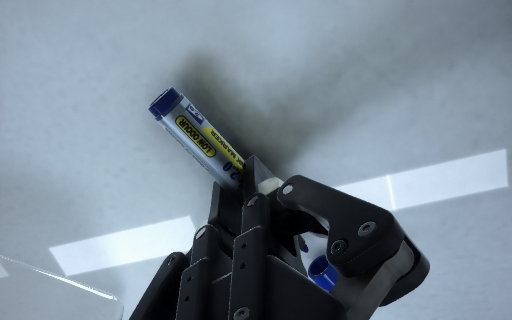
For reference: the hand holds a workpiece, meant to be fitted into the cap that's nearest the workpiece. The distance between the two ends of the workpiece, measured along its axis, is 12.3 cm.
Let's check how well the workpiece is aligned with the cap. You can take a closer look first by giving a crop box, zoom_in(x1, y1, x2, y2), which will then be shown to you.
zoom_in(260, 220, 360, 320)
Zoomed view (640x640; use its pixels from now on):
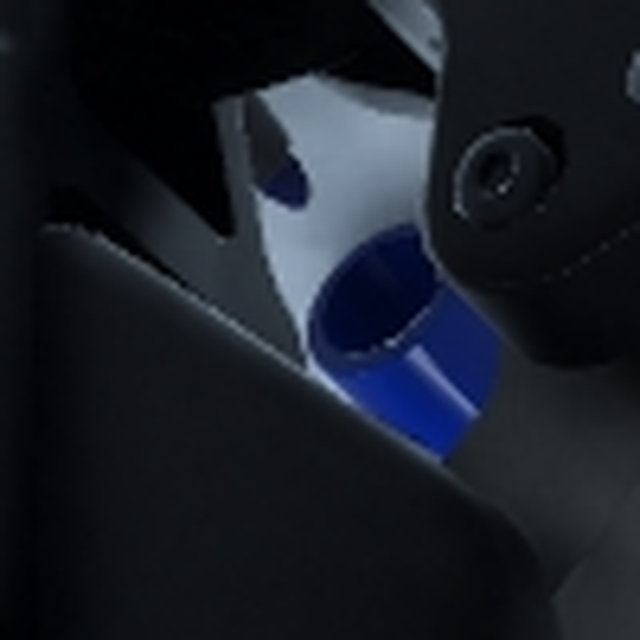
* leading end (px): [305, 204]
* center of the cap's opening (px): [381, 294]
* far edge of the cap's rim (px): [353, 263]
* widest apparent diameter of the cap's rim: 146 px
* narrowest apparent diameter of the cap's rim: 85 px
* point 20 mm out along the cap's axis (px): [253, 152]
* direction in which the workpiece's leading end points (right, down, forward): [0.63, 0.69, 0.36]
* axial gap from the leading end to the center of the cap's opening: 11.0 mm
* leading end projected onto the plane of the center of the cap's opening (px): [374, 280]
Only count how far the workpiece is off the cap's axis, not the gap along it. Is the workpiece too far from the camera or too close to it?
Too far from the camera, by 2.4 mm.
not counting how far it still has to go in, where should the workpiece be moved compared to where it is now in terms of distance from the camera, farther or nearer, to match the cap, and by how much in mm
nearer, 2.4 mm
